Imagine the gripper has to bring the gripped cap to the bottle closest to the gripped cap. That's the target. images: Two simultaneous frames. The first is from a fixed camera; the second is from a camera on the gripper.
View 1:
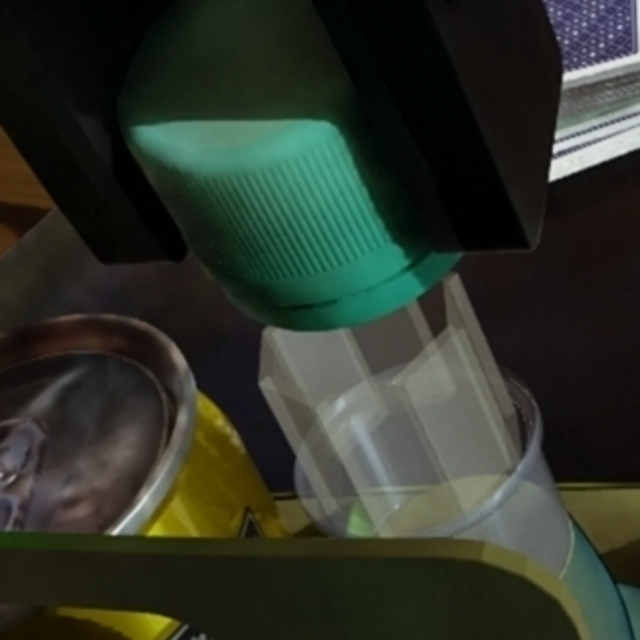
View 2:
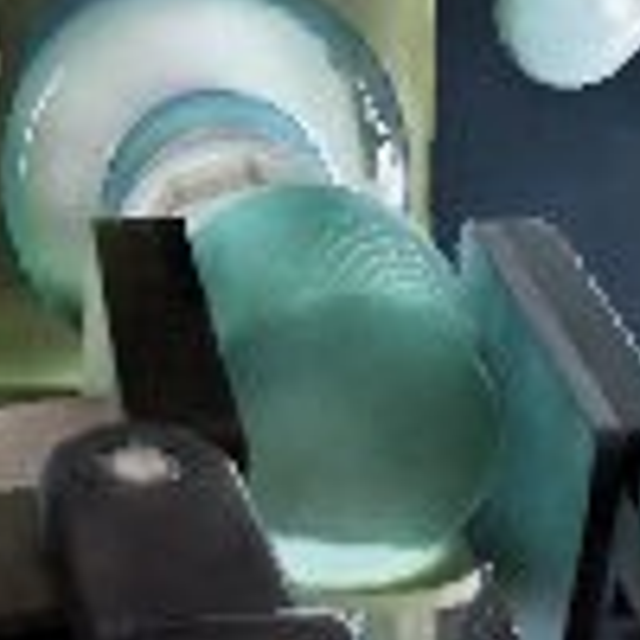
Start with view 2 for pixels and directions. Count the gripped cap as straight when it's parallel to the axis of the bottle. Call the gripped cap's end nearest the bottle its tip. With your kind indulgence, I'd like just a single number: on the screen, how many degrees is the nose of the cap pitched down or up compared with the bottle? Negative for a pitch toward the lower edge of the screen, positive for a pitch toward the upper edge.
+12°

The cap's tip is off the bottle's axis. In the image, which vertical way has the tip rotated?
Up

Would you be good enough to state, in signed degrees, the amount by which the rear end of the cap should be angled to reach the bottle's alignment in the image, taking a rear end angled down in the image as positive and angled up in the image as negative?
-12°

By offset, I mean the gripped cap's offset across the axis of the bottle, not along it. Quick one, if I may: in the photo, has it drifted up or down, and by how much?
Up, 0.9 mm

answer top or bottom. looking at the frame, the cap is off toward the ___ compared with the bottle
top

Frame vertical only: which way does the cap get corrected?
Toward the bottom

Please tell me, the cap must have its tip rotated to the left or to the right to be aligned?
To the right.

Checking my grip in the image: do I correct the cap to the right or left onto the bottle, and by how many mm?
Left, 3.3 mm
